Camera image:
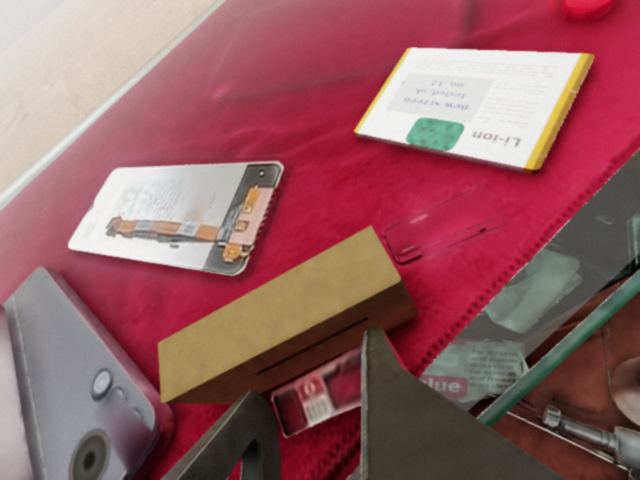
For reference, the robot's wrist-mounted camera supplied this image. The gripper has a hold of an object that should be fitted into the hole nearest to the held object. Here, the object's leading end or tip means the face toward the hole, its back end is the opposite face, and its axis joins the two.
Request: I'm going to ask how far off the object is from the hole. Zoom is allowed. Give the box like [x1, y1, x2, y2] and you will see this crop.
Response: [250, 250, 460, 460]
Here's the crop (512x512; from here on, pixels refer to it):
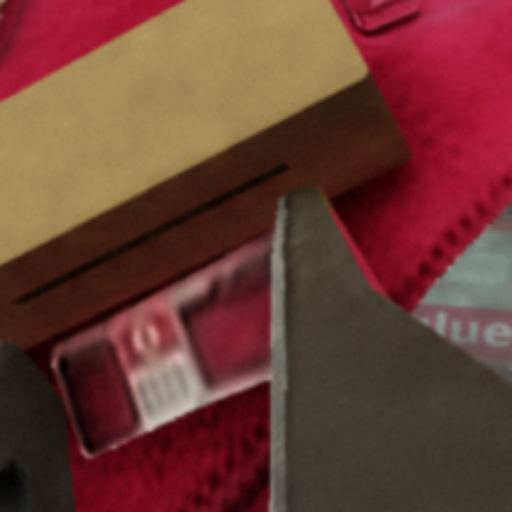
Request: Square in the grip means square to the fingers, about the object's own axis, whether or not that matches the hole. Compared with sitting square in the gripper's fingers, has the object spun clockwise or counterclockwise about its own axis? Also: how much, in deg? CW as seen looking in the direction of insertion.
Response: 10° counterclockwise
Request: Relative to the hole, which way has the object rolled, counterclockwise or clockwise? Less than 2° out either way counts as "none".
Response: Counterclockwise
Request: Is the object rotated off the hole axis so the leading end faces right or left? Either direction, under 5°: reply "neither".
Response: neither
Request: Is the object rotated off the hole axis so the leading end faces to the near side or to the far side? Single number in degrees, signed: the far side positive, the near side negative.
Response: -10
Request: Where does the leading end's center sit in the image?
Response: (165, 283)
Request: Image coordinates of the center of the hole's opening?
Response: (146, 237)
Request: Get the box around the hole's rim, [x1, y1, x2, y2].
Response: [7, 162, 290, 305]
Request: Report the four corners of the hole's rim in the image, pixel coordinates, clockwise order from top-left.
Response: (7, 303), (284, 162), (290, 168), (19, 305)
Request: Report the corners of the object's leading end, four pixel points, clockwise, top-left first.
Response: (45, 344), (294, 215), (299, 214), (53, 341)
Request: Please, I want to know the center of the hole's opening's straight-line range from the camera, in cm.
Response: 11.6 cm
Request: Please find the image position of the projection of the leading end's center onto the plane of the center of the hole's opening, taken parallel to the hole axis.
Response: (149, 236)
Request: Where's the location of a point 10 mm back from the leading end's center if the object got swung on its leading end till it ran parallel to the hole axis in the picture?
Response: (191, 359)
